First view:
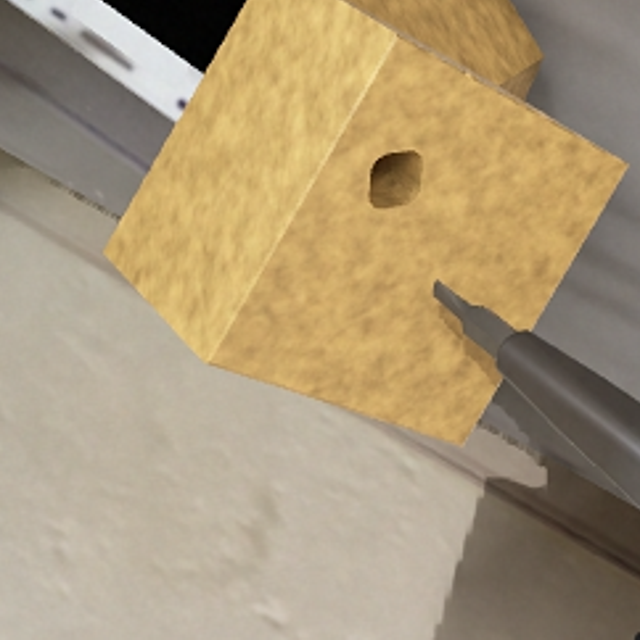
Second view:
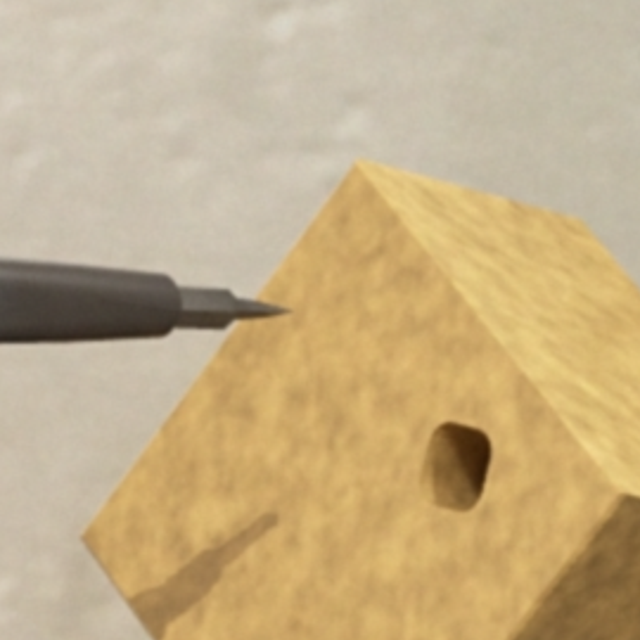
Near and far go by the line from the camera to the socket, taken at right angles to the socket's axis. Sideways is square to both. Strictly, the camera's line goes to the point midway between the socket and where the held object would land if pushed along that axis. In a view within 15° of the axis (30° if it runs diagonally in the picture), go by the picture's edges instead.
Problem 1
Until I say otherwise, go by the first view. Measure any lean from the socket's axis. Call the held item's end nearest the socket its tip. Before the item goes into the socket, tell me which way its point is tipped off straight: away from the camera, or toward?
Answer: Toward
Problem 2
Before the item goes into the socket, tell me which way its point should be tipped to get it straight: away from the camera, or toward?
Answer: Away
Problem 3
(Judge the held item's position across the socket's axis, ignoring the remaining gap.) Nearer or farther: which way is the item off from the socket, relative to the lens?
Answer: Nearer
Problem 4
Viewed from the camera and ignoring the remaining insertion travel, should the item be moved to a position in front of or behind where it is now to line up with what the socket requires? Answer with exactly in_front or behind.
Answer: behind
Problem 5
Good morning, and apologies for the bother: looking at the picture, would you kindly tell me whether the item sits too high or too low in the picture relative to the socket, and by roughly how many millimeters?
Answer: Too low, by 8.1 mm
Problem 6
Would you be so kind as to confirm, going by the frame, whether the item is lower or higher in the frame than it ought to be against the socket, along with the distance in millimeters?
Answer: Lower, 8.1 mm
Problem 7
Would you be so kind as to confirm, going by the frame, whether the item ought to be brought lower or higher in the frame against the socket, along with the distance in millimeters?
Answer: Higher, 8.1 mm
